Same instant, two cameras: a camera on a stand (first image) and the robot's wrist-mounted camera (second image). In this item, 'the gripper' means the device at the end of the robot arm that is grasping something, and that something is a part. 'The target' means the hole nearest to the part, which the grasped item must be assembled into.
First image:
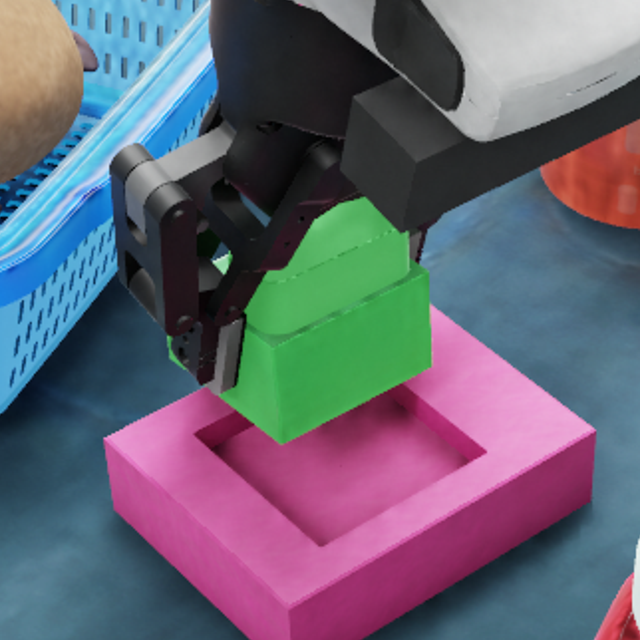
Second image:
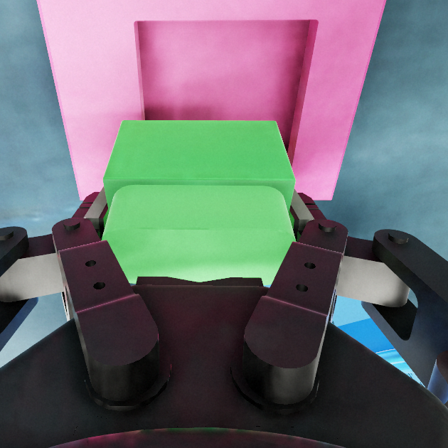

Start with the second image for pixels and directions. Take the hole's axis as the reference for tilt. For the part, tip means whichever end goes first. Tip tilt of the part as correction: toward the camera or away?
As correction, the tip should be tilted 4° away from the camera.

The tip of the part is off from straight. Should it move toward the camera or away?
away
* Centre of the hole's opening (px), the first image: (339, 442)

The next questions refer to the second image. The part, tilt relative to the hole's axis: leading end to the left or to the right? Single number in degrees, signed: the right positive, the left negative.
2

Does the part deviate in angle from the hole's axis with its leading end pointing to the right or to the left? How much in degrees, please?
Right, 2°

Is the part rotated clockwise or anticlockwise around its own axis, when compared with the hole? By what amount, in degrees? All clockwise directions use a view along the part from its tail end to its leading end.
0°
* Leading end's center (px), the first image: (300, 361)
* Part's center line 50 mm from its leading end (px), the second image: (197, 272)
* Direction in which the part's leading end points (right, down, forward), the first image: [0.01, 0.74, 0.67]
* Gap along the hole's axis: 7.2 mm
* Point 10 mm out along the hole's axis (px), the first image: (338, 419)
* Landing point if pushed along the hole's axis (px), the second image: (197, 171)
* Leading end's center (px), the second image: (197, 180)
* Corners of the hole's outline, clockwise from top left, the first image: (192, 433), (357, 347), (488, 452), (320, 548)

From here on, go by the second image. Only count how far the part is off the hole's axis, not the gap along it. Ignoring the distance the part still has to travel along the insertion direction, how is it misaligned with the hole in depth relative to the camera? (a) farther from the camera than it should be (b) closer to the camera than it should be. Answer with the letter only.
a

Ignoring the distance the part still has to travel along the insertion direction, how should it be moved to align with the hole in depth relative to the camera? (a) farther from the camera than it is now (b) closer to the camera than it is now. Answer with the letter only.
b
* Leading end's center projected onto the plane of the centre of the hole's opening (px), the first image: (301, 378)
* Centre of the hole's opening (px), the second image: (221, 106)

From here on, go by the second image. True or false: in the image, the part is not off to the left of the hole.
False

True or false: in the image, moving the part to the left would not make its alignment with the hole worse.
False
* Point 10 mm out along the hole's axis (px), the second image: (223, 116)
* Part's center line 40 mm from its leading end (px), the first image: (292, 259)
